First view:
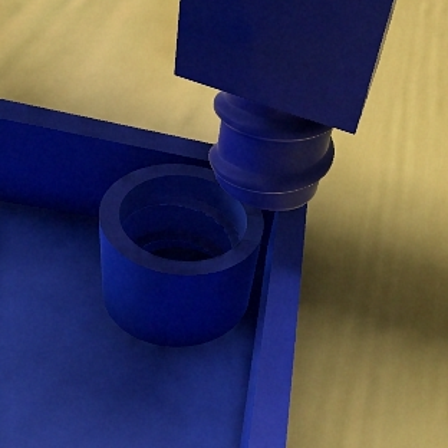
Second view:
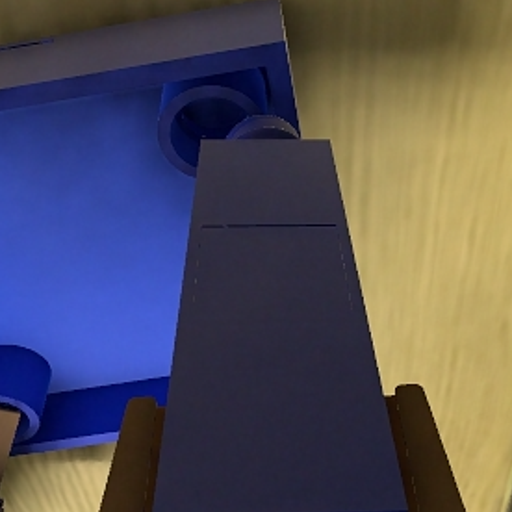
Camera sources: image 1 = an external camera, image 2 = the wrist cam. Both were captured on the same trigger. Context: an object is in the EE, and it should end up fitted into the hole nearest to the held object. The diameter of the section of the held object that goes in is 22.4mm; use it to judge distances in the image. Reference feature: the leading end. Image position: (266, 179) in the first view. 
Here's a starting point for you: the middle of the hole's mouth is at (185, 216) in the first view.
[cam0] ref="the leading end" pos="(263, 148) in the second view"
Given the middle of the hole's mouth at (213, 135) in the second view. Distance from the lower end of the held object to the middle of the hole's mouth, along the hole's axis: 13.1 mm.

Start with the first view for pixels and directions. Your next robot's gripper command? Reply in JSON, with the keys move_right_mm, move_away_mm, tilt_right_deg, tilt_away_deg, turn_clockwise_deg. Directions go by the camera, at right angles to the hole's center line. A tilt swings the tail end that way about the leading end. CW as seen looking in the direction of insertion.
{"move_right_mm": -14.4, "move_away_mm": -0.9, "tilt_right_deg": 0, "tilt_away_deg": -7, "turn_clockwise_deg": 0}
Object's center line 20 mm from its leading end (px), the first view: (283, 92)
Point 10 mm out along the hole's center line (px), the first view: (188, 181)
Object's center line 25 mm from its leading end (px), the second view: (265, 194)
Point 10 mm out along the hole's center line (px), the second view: (212, 155)
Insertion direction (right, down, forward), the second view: [-0.06, -0.64, 0.76]
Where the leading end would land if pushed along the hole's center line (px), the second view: (262, 122)
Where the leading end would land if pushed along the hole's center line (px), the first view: (257, 223)
